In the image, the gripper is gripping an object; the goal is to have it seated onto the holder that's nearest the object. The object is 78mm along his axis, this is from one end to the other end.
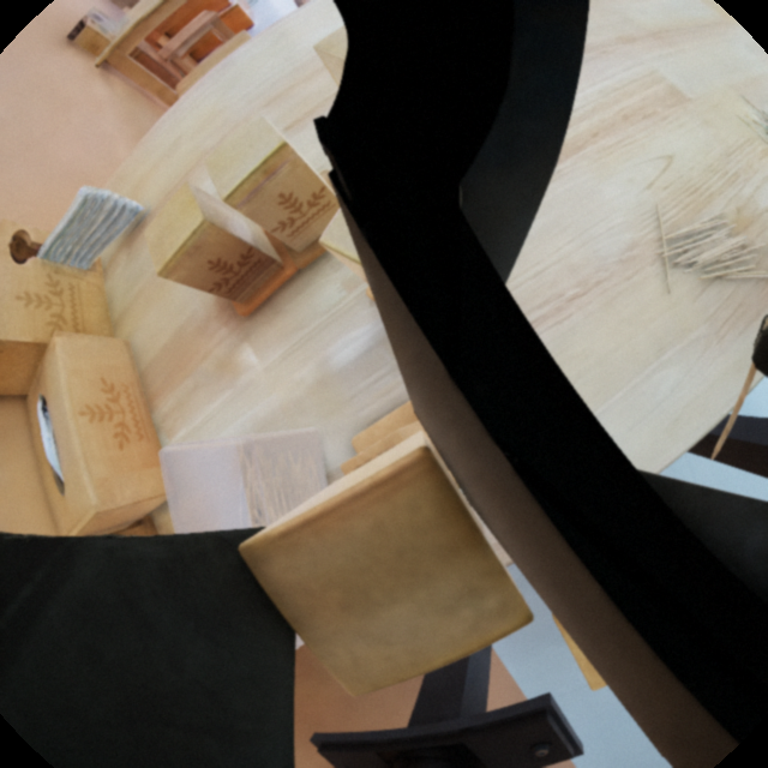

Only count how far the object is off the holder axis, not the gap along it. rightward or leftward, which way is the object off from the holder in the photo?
rightward
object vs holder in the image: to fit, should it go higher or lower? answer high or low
high
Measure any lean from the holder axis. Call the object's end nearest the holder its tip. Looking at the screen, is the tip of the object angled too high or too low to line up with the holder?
Too low
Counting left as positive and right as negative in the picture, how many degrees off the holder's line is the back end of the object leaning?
-11.0°
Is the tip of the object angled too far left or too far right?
Too far left
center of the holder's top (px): [386, 480]
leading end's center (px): [404, 502]
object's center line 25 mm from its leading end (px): [401, 520]
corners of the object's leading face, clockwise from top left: [331, 483], [422, 428], [477, 518], [387, 568]
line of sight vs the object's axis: 13.7 degrees
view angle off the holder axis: 21.8 degrees
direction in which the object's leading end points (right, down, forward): [0.10, 0.10, 0.99]
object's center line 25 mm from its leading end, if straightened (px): [386, 524]
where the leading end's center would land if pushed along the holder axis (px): [407, 498]
